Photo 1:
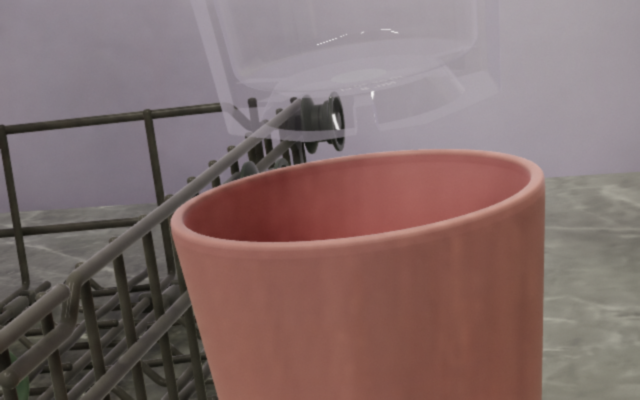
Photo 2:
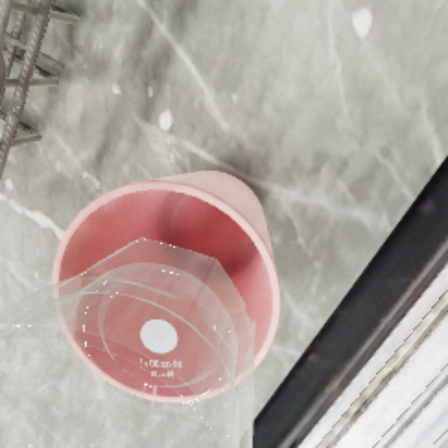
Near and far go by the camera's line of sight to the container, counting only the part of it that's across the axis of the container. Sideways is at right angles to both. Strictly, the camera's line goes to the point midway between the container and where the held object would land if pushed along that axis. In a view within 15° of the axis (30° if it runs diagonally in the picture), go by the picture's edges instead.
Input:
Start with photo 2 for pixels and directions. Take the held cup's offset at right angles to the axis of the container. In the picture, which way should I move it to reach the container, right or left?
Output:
left
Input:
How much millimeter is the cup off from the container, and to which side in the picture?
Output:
4.6 mm to the right
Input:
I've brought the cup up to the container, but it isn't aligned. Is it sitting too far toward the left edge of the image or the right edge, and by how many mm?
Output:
The right edge, 4.6 mm
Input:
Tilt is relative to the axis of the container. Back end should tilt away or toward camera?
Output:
toward
